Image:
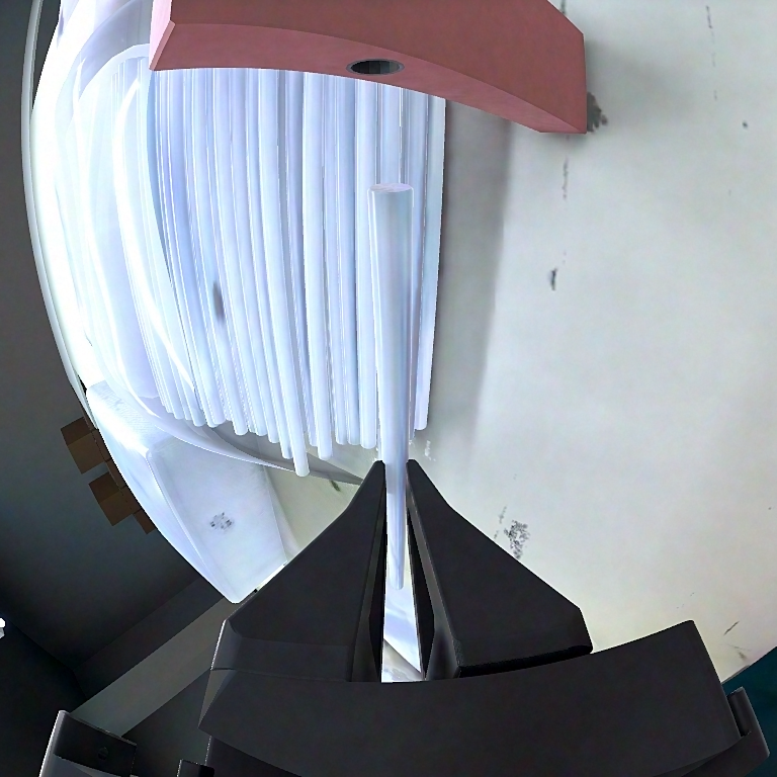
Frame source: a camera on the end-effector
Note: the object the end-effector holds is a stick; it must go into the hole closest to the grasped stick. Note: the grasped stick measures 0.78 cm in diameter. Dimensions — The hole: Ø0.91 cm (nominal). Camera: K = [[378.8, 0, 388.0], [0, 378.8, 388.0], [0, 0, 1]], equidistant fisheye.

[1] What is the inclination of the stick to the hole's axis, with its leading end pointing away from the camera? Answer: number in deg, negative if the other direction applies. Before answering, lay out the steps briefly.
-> Leading end at [390, 187]
50 mm back along its center line: [394, 396]
If it were straight, that would be at [393, 432]
The difference has a component of 29.9 px further from the camera
At about 2.37 px/mm, that's 29.9 / 2.37 = 12.6 mm
Its back end leans asin(12.6 / 50) = 15° that way, so its leading end points nearer to the camera
Answer: -15

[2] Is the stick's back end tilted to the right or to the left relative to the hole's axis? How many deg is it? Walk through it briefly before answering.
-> Leading end at [390, 187]
50 mm back along its center line: [394, 396]
If it were straight, that would be at [393, 432]
The difference has a component of 2.4 px to the right
At about 4.32 px/mm, that's 2.4 / 4.32 = 0.6 mm
Its back end leans asin(0.6 / 50) = 1° that way, so its leading end points to the left
Answer: Right, 1°

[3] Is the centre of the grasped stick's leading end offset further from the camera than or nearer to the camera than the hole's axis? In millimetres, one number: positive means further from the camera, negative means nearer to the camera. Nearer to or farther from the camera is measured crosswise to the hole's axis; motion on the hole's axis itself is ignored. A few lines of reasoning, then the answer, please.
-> Leading end at [390, 187], hole at [375, 67]
Gap along the axis ≈ 24.7 mm
Pushed straight in, it lands at [388, 54]
Its miss has a component of 12.7 px nearer to the camera
Scale that way ≈ 1.72 px/mm
Offset = 12.7 / 1.72 = 7.4 mm
Answer: -7.4
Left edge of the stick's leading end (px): [367, 188]
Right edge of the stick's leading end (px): [413, 186]
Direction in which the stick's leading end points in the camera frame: [-0.02, -0.72, -0.70]
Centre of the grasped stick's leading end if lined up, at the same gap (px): [377, 188]
